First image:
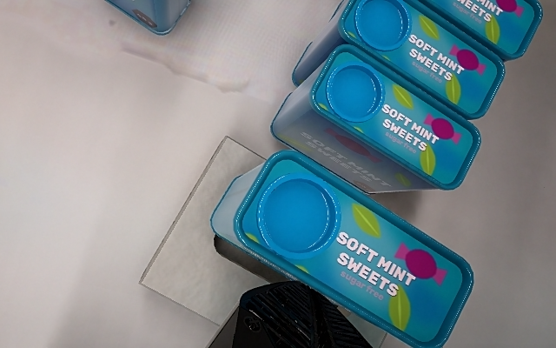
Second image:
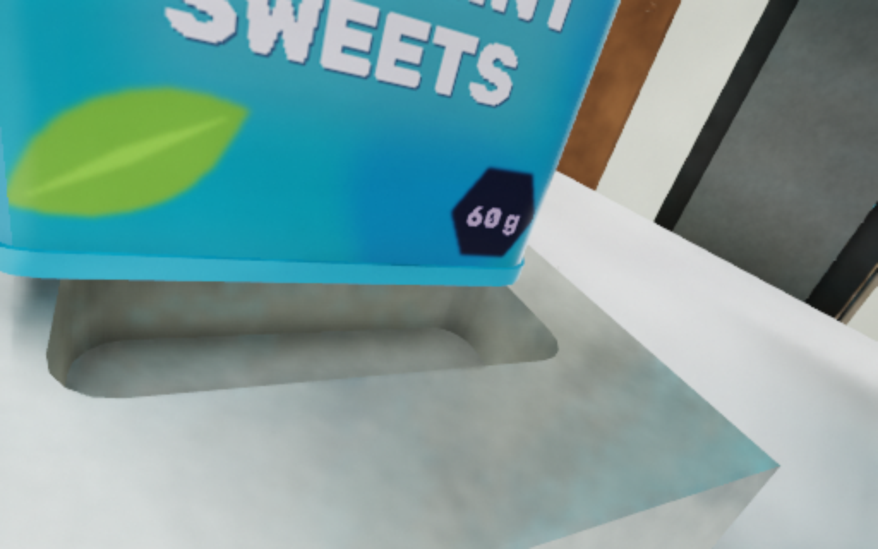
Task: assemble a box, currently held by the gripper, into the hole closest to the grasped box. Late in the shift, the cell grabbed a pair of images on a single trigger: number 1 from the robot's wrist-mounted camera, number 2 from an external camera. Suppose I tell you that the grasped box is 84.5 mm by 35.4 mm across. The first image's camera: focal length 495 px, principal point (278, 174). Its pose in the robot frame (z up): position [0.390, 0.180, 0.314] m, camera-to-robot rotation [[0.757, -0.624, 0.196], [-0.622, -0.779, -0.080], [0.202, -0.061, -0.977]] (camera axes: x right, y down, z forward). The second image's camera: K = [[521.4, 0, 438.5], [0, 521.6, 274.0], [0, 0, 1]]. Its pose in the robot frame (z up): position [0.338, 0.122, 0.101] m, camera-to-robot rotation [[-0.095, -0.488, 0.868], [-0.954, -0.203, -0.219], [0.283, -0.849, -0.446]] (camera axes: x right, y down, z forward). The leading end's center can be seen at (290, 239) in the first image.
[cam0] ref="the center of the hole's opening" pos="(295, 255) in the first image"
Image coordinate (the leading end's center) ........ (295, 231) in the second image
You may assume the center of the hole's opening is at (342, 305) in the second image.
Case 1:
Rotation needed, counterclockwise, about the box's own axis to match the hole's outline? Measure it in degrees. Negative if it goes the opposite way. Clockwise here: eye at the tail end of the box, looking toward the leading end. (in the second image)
2
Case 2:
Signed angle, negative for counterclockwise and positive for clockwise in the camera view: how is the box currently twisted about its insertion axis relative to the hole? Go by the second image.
2°
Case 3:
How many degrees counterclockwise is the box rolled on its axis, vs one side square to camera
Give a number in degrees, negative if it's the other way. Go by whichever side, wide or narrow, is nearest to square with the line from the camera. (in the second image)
15
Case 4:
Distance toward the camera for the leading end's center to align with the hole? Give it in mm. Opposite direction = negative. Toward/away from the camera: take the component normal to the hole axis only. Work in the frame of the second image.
1.3
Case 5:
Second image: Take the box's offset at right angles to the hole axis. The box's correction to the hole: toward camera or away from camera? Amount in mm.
Toward camera, 1.3 mm.
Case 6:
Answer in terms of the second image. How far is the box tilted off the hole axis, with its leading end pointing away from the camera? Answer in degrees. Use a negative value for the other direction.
-1
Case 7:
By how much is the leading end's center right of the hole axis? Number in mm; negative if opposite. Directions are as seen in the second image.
-11.1
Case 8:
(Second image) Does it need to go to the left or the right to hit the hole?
right
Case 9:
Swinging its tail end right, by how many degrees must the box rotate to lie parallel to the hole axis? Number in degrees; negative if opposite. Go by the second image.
1
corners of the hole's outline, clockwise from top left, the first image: (244, 182), (378, 261), (346, 325), (207, 247)
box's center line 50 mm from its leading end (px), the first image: (317, 244)
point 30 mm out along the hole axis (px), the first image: (310, 261)
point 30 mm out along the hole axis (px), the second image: (379, 156)
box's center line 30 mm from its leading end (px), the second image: (324, 56)
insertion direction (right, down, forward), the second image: [-0.28, 0.85, 0.45]
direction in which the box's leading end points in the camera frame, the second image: [-0.27, 0.86, 0.43]
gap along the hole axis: 12.5 mm
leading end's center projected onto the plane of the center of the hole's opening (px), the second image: (284, 290)
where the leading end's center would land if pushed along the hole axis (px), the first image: (285, 238)
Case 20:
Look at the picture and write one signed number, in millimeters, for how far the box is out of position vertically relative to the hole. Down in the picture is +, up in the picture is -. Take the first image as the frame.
-9.4 mm
